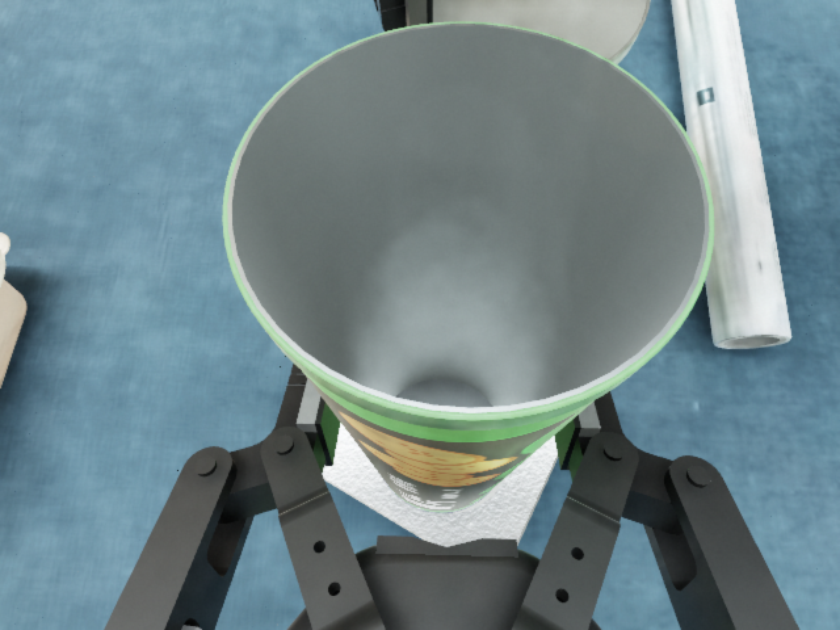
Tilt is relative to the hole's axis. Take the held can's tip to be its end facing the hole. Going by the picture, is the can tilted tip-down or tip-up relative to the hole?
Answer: tip-down
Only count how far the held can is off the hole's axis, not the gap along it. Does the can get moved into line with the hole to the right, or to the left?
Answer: right
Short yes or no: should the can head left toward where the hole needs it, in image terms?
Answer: No
